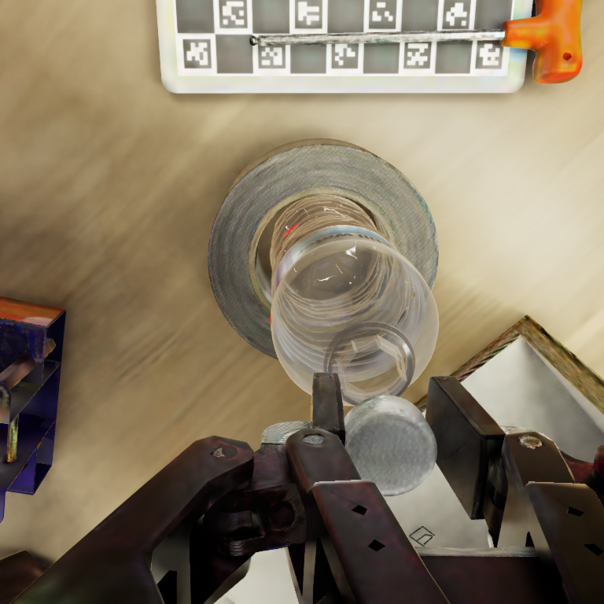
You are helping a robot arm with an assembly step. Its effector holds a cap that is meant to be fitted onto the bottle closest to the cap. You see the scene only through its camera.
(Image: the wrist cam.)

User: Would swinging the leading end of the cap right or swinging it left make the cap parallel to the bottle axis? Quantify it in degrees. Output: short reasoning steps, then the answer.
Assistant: Leading end at (383, 437)
10 mm back along its center line: (390, 456)
If it were straight, that would be at (389, 457)
The difference has a component of 1.0 px right
At about 3.76 px/mm, that's 1.0 / 3.76 = 0.3 mm
Its tail end leans asin(0.3 / 10) = 2° that way, so its leading end points left
Final answer: Right, 2°
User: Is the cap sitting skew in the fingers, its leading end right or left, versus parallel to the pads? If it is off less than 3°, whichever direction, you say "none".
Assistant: none
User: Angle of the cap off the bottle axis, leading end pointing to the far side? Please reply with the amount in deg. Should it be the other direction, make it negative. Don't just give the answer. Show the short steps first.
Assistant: If it were straight, the cap would be seen about 33° from end-on
It's seen about 32° from end-on
Its tail end leans 33 - 32 = 1° to the near side, so its leading end points to the far side
Final answer: 1
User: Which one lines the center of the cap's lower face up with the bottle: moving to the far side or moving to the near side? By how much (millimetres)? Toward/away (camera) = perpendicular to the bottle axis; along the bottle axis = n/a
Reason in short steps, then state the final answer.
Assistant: Leading end at (383, 437), bottle at (372, 376)
Gap along the axis ≈ 17.5 mm
Pushed straight on, it lands at (374, 406)
Its miss has a component of 29.8 px to the far side
Scale that way ≈ 2.89 px/mm
Offset = 29.8 / 2.89 = 10.3 mm
Final answer: Near side, 10.3 mm
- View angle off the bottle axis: 27°
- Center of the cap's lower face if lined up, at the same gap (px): (382, 403)
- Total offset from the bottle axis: 10.6 mm
